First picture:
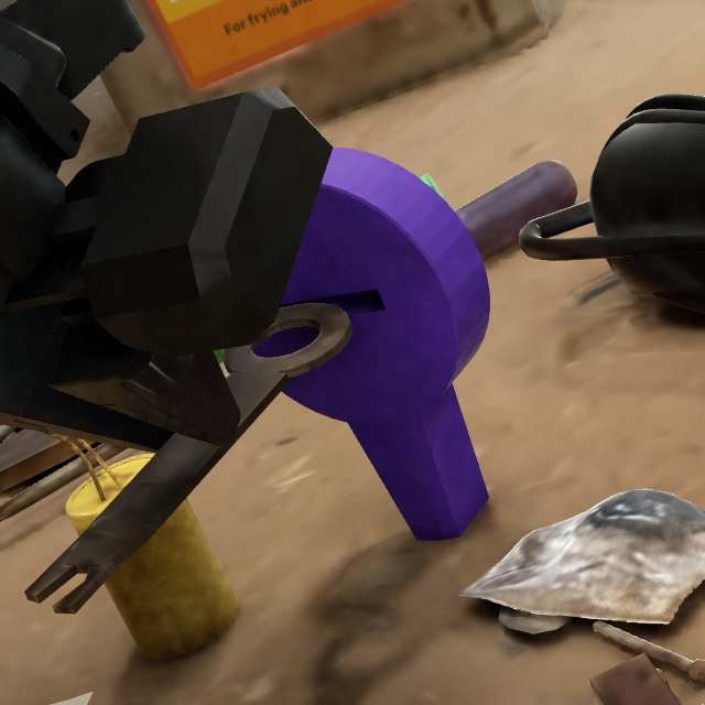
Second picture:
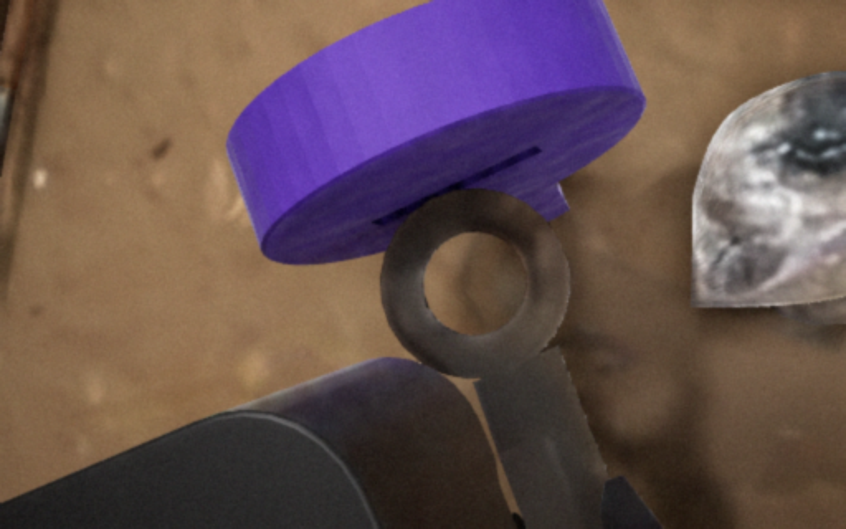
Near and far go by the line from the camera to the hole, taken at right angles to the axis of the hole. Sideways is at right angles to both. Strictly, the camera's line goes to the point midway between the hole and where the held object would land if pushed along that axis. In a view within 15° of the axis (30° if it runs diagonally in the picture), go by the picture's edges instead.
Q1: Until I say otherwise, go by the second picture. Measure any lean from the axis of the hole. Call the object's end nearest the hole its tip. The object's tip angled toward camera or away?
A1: toward
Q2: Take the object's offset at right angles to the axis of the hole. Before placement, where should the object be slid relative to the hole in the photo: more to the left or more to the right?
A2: It should be slid more to the right.
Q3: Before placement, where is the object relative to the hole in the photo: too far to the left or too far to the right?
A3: It's too far to the left.
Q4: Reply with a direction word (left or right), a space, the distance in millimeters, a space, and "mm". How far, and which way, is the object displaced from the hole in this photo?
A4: left 3.7 mm
